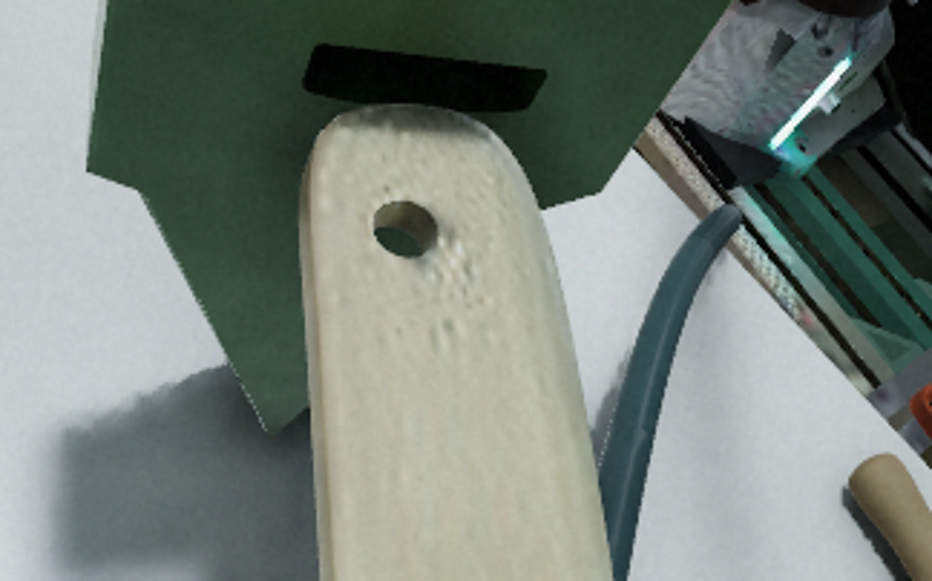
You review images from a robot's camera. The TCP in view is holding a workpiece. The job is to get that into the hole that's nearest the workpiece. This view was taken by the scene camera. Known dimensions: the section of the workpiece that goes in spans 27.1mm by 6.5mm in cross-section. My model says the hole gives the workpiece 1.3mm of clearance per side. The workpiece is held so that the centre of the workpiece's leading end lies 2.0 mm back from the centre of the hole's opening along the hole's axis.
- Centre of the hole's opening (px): (429, 83)
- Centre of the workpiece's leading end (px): (411, 115)
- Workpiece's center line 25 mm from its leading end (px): (436, 299)
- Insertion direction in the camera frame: [-0.31, -0.74, 0.59]
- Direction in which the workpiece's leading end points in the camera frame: [-0.23, -0.81, 0.55]
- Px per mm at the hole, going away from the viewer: 5.5
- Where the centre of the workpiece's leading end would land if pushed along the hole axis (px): (408, 103)
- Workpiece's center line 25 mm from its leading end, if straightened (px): (451, 287)
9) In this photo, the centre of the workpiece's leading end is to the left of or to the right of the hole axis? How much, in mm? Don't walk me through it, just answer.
3.1 mm left
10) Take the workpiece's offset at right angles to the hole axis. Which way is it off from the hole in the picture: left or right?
Left
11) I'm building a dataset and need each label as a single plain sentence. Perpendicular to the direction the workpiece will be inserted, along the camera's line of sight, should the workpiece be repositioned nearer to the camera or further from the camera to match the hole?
It should be repositioned nearer to the camera.
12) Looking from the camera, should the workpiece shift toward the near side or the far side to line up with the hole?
Near side
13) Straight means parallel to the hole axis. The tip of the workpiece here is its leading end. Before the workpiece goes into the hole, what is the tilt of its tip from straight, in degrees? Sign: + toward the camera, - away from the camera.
+4.4°
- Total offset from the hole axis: 4.1 mm
